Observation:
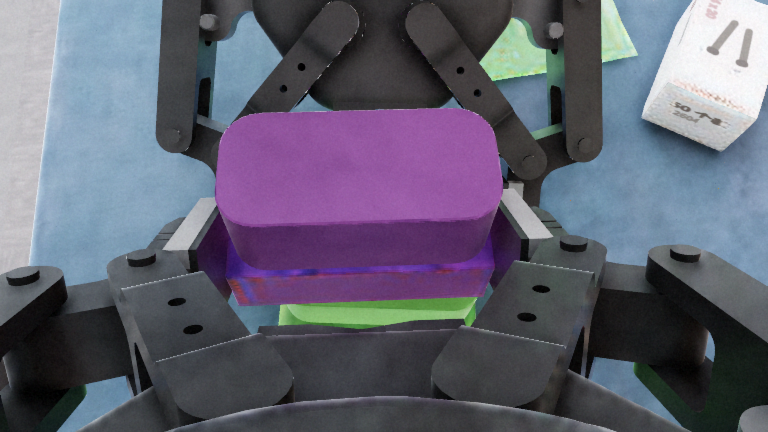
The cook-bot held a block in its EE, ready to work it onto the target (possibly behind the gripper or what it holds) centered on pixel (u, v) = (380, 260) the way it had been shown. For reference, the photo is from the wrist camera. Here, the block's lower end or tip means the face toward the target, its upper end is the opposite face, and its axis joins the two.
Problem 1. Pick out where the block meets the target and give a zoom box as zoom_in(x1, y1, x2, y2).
zoom_in(100, 22, 510, 432)
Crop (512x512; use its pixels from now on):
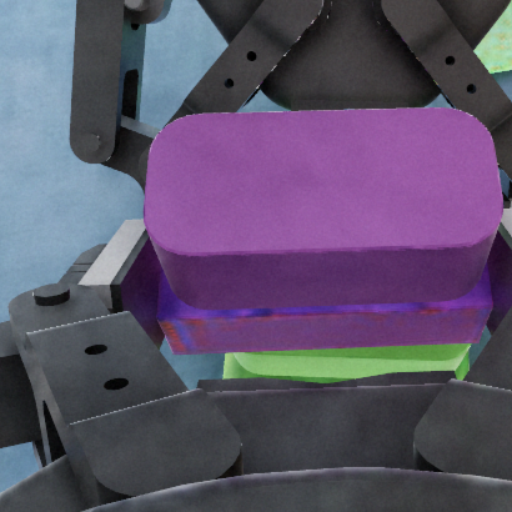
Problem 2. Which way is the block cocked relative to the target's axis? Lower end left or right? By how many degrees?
Left, 0.3°
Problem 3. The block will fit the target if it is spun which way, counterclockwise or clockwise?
clockwise
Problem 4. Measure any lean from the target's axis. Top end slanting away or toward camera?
away
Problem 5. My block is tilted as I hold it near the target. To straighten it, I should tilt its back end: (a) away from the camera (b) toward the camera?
b
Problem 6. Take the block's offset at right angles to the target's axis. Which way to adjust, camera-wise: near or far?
Far.
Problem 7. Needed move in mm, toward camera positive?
-2 mm
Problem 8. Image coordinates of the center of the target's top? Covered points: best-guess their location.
(350, 298)
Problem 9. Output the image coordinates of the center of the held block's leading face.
(325, 281)
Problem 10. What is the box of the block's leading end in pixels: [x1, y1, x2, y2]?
[172, 214, 480, 356]
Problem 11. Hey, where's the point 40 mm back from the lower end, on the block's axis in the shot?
(322, 181)
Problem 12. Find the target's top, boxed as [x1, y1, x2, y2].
[223, 240, 476, 361]
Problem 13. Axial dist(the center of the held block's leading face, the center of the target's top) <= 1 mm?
No
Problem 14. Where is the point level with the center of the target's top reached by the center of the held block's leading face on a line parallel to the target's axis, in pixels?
(326, 307)
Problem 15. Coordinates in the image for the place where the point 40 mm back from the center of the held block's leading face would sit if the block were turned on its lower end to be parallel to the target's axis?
(321, 202)
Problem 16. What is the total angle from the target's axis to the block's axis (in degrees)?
5.9°
